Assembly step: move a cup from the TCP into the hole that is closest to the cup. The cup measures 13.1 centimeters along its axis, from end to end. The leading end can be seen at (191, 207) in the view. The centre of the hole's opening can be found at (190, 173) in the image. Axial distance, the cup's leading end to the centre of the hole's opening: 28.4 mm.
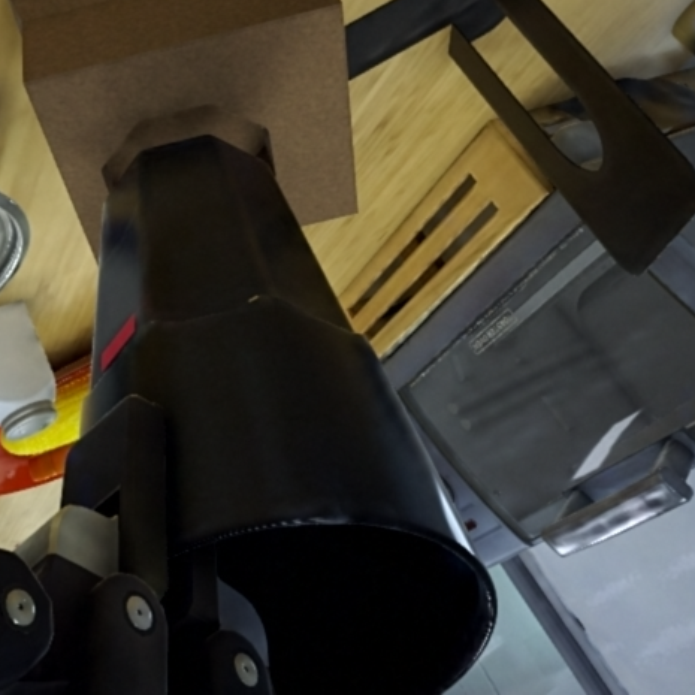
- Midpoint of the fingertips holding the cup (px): (133, 445)
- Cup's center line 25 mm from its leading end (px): (202, 260)
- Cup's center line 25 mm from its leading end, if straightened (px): (205, 270)
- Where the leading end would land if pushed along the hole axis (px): (178, 145)
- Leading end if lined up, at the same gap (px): (204, 235)

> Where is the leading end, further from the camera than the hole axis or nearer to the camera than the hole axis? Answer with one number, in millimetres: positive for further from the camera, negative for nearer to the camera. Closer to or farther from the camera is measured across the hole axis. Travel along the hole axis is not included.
-14.2

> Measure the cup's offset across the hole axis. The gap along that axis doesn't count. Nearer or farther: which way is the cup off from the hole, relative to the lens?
Nearer

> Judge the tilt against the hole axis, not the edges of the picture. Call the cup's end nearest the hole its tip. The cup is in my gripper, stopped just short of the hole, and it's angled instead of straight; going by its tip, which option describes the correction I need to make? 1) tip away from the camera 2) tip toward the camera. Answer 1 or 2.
2

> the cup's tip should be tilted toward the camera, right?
yes

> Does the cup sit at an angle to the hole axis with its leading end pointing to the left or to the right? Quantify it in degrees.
0°
